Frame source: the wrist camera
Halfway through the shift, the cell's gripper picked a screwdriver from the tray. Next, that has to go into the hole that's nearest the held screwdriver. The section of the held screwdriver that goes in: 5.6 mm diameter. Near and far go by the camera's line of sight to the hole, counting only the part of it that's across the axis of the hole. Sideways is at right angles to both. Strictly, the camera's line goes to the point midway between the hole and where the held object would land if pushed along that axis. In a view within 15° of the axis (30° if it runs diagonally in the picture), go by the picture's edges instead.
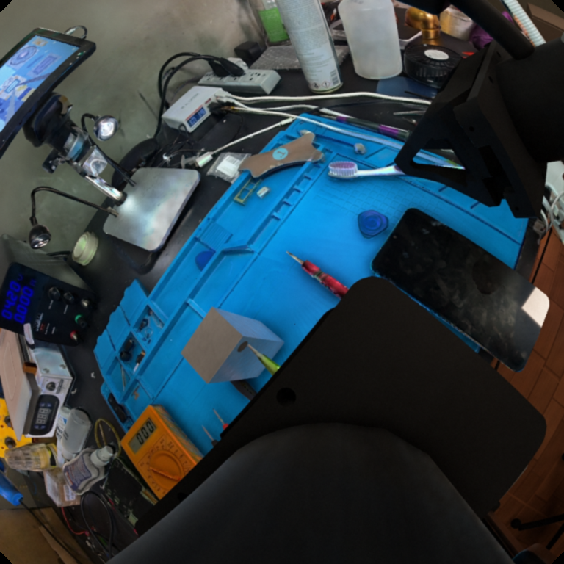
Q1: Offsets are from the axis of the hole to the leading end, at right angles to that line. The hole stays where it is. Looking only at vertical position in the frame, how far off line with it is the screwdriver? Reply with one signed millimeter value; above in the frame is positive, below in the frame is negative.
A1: +3 mm
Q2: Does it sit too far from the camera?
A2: No.
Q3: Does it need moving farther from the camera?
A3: Yes.
